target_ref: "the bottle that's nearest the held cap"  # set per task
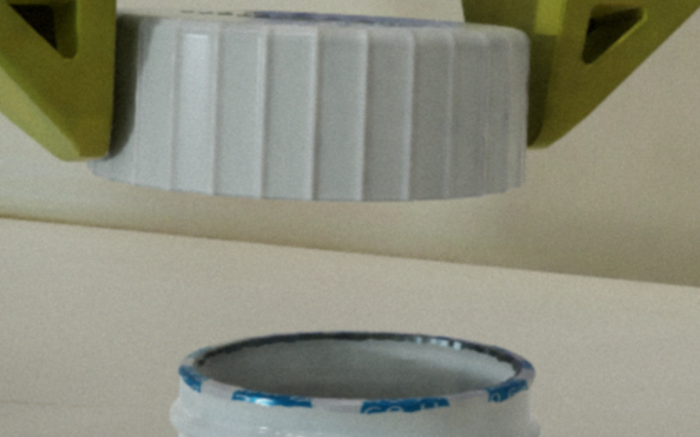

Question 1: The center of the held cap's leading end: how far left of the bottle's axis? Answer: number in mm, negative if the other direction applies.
5
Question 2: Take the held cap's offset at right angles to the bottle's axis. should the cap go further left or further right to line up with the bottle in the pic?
further right
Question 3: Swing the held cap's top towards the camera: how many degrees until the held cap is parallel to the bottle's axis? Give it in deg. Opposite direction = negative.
-1
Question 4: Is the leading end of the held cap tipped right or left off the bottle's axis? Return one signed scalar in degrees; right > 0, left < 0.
-1
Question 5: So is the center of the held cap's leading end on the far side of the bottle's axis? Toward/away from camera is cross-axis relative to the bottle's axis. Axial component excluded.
No
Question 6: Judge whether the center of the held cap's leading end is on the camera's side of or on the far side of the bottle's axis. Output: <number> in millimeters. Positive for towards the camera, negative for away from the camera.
2
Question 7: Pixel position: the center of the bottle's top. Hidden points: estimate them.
(359, 362)
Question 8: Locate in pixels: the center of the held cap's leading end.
(310, 174)
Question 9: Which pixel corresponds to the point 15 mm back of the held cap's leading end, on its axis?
(315, 21)
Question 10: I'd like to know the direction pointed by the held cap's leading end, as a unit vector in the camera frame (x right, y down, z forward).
[-0.05, 0.99, 0.10]
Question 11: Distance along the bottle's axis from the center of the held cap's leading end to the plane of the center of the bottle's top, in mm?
19 mm
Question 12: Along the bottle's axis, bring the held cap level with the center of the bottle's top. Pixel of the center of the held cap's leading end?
(305, 366)
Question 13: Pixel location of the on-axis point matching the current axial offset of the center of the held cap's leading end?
(364, 173)
